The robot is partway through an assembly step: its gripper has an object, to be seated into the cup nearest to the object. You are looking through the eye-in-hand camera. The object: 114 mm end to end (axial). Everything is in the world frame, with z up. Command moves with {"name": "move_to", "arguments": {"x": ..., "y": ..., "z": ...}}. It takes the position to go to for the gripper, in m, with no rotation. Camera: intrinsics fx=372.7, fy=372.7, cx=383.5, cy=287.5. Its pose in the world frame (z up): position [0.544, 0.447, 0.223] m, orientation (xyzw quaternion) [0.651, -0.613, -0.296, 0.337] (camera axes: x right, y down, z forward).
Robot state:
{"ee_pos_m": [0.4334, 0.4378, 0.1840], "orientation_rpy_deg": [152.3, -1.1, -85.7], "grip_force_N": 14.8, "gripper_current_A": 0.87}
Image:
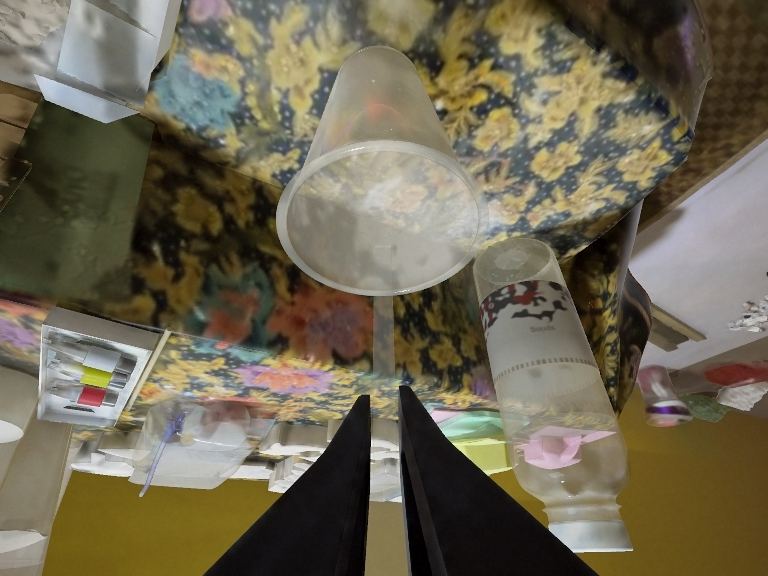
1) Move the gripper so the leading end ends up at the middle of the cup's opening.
{"name": "move_to", "arguments": {"x": 0.4364, "y": 0.4378, "z": 0.1822}}
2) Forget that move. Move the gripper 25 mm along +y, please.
{"name": "move_to", "arguments": {"x": 0.4334, "y": 0.4628, "z": 0.1840}}
